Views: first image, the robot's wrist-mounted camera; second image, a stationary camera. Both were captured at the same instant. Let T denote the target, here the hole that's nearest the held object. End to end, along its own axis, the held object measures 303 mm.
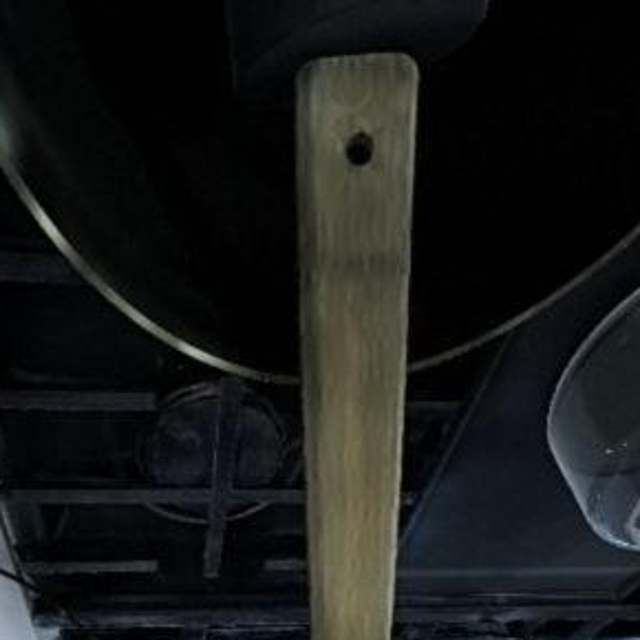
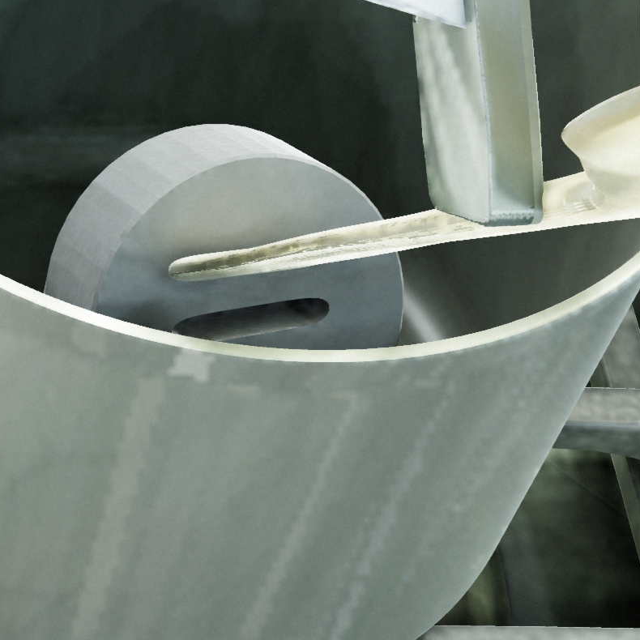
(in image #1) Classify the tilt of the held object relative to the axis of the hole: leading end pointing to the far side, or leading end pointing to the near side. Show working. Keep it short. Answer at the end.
If it were straight, the held object would be seen about 76° from end-on
It's seen about 55° from end-on
Its back end leans 76 - 55 = 21° to the near side, so its leading end points to the far side
=> far side

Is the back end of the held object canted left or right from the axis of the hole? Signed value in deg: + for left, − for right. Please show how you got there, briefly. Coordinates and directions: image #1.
Leading end at (355, 63)
50 mm back along its center line: (356, 306)
If it were straight, that would be at (362, 320)
The difference has a component of 5.8 px left
At about 3.97 px/mm, that's 5.8 / 3.97 = 1.5 mm
Its back end leans asin(1.5 / 50) = 2° that way, so its leading end points right
=> 2

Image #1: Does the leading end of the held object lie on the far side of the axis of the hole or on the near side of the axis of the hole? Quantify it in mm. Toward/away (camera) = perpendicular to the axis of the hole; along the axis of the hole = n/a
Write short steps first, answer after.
Image #1: leading end at (355, 63), hole at (353, 61)
Image #2: leading end at (245, 262), hole at (250, 321)
Let g be the gap along the axis, d the offset away from image #1's camera, and s the offset to the right in image #1
s ≈ 0.3 mm
In image #1 it looks 0.3 mm out along the axis: 0.97 g + 0.25 d = 0.3
In image #2 it looks -7.5 mm across the axis (down is positive): 0.61 d - 0.8 s = -7.5
Solving: g = 3.4 mm, d = -11.9 mm
=> 11.9 mm to the near side
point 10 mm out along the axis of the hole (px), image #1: (355, 117)
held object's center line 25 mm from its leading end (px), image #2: (286, 251)
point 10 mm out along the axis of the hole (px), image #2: (274, 337)
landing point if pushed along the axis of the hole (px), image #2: (237, 257)
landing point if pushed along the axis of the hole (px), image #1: (354, 41)

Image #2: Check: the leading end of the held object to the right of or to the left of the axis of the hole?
left

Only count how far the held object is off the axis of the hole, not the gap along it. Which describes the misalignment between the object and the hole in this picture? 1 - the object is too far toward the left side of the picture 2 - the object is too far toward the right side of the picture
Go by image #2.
1
